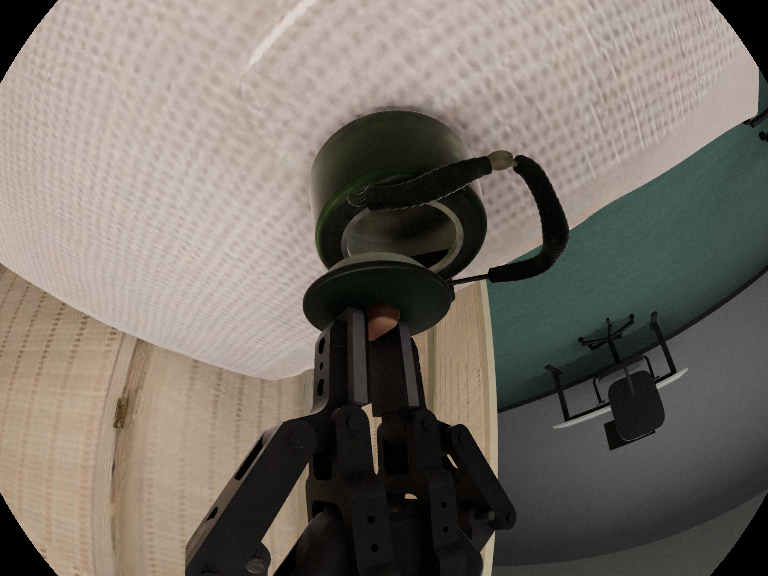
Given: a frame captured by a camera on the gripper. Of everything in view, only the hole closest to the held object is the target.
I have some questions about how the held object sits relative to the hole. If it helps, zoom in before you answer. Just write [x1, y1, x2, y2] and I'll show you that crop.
[230, 80, 510, 360]
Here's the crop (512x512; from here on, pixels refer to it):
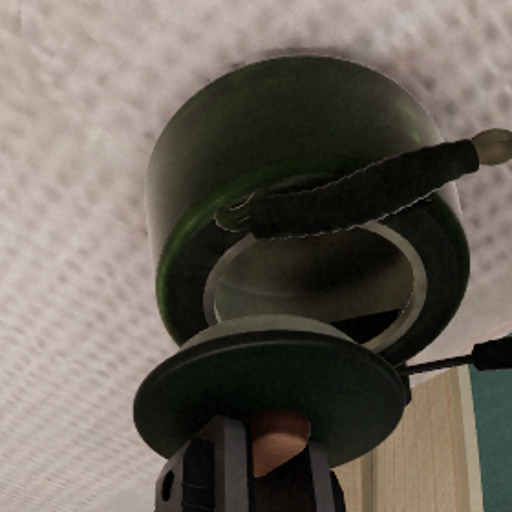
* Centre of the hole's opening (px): (317, 304)
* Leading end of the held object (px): (267, 377)
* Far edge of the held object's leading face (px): (276, 425)
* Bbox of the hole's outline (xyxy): [214, 224, 416, 366]
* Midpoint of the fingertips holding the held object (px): (252, 474)
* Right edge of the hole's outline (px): (417, 295)
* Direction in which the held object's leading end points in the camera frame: [-0.06, -0.83, 0.56]
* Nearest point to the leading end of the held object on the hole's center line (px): (327, 371)
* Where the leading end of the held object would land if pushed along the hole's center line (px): (262, 309)
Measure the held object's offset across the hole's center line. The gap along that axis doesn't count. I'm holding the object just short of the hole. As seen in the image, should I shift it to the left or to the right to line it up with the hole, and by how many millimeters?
To the right, 14.3 mm
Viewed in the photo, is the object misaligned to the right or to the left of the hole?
Left
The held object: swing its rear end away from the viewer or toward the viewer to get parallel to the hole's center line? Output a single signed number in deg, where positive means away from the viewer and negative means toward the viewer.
-2
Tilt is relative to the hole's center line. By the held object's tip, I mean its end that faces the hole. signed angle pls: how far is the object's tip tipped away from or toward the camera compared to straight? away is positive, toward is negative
-2°
